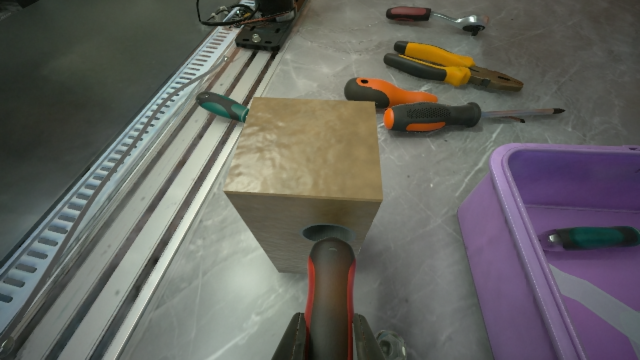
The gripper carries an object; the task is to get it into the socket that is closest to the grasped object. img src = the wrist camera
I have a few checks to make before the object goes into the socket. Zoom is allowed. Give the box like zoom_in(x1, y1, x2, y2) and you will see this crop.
zoom_in(240, 170, 420, 350)
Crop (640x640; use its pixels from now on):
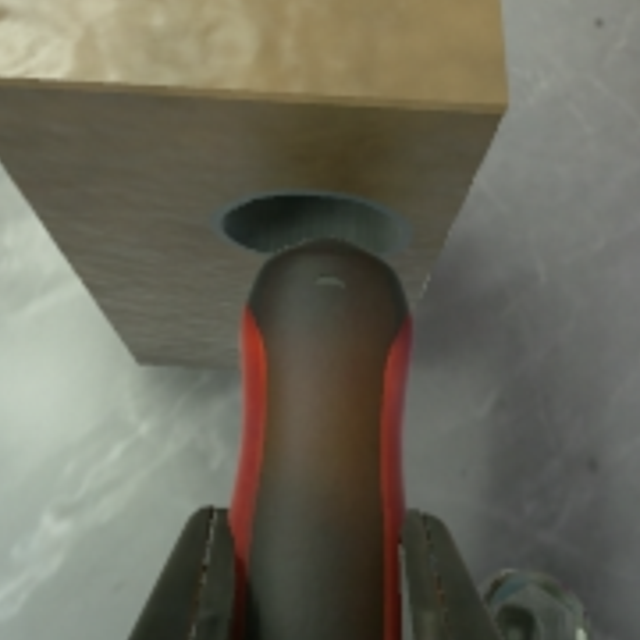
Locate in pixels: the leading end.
(330, 245)
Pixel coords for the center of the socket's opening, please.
(311, 230)
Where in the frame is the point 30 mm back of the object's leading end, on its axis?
(317, 528)
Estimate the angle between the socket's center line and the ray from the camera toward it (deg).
70°
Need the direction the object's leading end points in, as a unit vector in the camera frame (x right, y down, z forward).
[0.07, -0.89, 0.44]
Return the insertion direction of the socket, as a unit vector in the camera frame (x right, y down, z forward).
[0.06, -0.84, 0.54]
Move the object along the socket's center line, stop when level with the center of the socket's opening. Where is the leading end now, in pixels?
(331, 225)
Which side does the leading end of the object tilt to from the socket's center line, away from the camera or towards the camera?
towards
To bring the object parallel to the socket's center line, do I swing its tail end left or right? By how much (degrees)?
0°
